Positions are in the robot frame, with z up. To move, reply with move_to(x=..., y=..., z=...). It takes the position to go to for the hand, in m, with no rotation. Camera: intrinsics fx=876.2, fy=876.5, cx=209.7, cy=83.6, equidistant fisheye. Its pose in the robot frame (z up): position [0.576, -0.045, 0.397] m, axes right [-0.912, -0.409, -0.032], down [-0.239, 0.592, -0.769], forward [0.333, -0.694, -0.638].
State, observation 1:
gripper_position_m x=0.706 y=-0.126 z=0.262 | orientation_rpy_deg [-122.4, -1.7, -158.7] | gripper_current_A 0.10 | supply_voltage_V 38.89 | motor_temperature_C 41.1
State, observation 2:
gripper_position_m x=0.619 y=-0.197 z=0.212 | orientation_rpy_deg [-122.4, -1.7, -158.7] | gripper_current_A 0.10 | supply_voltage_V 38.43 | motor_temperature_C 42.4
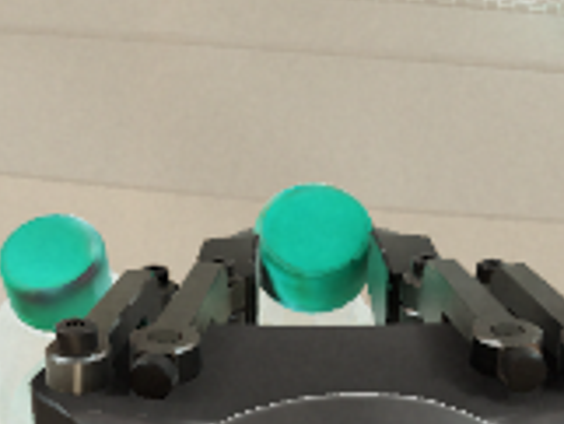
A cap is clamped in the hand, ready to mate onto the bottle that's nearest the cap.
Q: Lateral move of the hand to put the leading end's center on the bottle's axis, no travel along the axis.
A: move_to(x=0.618, y=-0.195, z=0.212)
